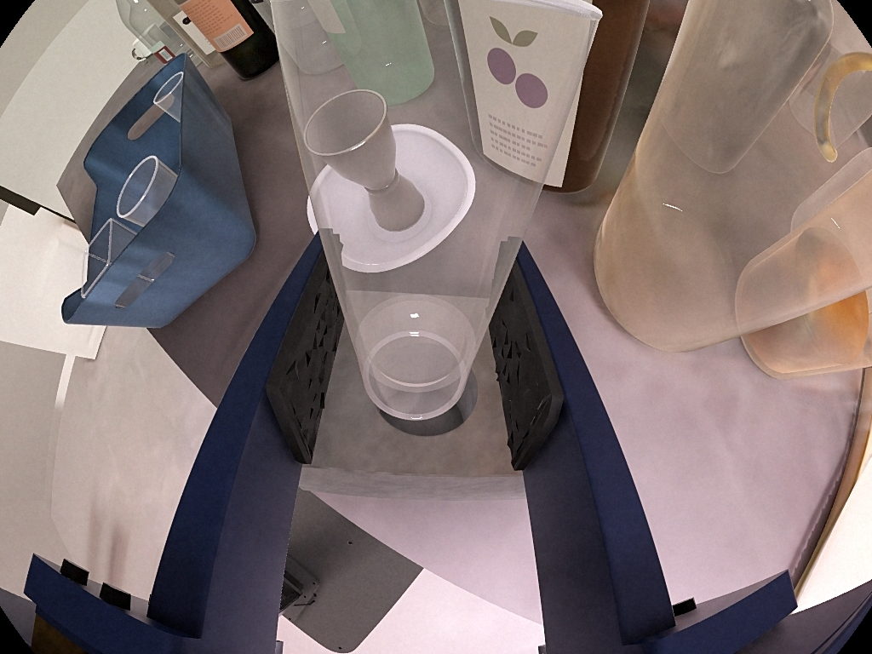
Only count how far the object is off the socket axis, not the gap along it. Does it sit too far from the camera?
No.

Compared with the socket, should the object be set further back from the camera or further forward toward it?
Further back

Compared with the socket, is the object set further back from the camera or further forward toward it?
Further forward

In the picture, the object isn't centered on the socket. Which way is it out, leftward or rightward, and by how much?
Leftward, 3.9 mm

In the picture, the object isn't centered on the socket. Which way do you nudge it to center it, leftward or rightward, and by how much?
Rightward, 3.9 mm
